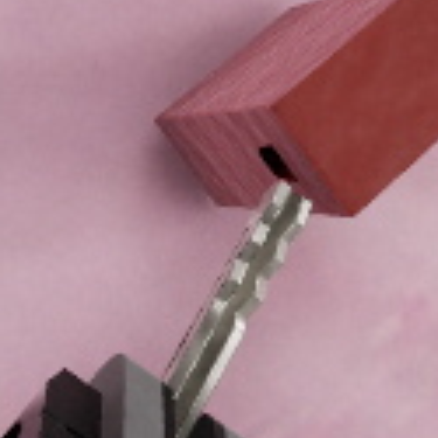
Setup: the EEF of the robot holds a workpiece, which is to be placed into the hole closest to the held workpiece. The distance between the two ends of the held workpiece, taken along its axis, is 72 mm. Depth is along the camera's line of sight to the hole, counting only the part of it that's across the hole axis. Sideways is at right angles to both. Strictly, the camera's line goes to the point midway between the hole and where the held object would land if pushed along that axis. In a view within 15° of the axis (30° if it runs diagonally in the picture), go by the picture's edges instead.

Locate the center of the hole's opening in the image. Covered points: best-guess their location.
(275, 163)

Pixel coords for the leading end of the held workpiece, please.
(290, 189)

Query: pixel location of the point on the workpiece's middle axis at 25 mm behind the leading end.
(186, 377)

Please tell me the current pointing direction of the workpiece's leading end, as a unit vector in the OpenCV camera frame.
[0.51, -0.76, 0.41]

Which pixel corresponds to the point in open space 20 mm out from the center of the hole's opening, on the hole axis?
(156, 267)

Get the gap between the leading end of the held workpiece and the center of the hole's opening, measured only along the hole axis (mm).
2.8 mm

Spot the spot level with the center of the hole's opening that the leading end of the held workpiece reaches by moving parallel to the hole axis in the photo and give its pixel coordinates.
(307, 174)

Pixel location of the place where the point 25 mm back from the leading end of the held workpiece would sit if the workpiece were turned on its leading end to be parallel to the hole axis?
(132, 328)

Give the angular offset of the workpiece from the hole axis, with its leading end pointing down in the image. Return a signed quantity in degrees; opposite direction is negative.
-18

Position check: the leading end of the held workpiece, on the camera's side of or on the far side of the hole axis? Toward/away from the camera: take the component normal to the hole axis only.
Camera's side

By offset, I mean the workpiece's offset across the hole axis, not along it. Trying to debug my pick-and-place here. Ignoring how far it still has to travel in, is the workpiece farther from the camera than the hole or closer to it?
Closer
